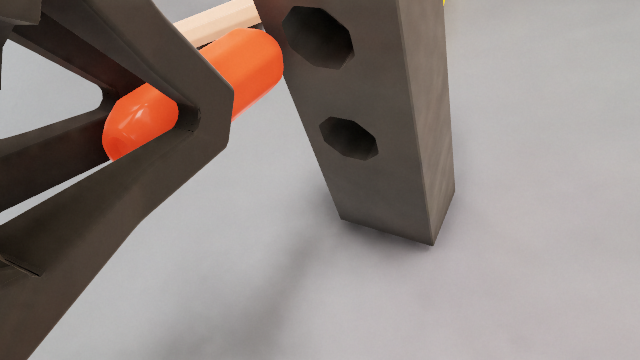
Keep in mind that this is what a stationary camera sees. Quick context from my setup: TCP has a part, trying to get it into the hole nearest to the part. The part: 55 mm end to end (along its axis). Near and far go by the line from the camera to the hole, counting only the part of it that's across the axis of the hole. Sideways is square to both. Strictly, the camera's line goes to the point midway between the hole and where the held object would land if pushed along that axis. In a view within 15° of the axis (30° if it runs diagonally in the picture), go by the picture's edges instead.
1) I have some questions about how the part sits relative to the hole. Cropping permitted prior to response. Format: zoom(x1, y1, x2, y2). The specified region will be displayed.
zoom(90, 0, 420, 330)
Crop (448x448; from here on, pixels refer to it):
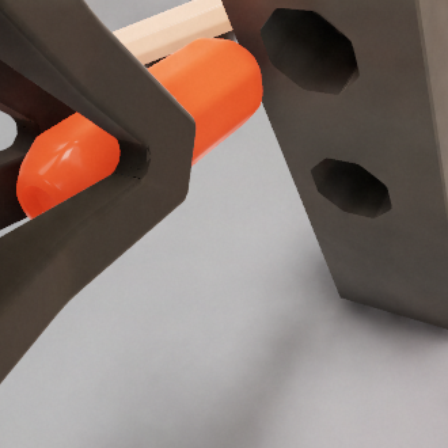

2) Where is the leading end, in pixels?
(238, 69)

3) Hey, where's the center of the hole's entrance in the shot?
(309, 53)

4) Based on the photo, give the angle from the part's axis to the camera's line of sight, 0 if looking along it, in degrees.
42

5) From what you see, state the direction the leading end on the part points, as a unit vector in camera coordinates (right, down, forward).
[0.48, -0.56, 0.68]

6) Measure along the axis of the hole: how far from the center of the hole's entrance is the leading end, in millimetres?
6.9 mm

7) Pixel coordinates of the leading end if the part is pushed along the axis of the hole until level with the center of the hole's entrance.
(254, 48)

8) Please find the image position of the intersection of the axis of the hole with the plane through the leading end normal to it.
(294, 76)

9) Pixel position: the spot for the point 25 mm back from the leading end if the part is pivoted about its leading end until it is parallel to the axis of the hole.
(175, 158)

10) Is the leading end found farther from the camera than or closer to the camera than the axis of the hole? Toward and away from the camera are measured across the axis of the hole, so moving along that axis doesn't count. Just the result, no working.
farther

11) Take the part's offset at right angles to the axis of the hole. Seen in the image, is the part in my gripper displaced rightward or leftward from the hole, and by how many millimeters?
Leftward, 9.7 mm

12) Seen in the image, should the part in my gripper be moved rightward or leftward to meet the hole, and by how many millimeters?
Rightward, 9.7 mm

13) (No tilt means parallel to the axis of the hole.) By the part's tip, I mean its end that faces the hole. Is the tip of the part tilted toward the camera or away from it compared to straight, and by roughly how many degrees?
Away from the camera, 15°

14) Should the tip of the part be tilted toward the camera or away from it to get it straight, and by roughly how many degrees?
Toward the camera, 15°

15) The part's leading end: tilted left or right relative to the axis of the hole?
right

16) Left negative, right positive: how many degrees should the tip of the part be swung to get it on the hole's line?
-12°
